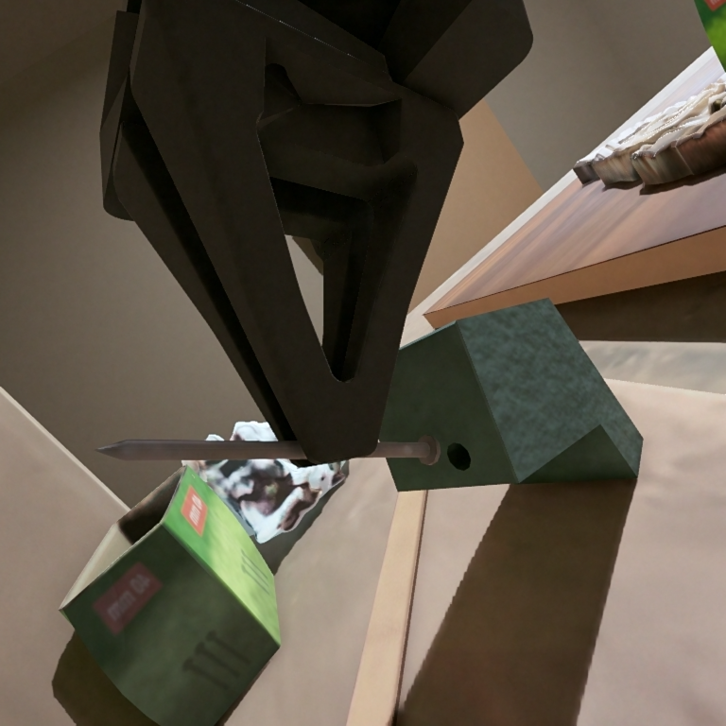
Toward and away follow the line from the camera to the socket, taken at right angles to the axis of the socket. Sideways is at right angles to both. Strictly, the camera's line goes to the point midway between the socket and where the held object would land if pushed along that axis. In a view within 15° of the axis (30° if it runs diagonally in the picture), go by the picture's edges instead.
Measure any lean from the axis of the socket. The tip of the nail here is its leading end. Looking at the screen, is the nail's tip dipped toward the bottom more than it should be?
Yes
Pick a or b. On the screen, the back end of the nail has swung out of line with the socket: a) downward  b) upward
b
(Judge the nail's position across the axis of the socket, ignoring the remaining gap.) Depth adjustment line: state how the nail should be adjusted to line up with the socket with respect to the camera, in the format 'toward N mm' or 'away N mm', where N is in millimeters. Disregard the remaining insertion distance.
away 4.2 mm
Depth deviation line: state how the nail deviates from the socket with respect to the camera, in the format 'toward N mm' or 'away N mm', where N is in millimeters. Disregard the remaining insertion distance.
toward 4.2 mm
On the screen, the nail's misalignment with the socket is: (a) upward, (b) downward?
(a) upward
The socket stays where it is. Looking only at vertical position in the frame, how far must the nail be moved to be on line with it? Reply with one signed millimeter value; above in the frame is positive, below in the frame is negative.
-4.7 mm
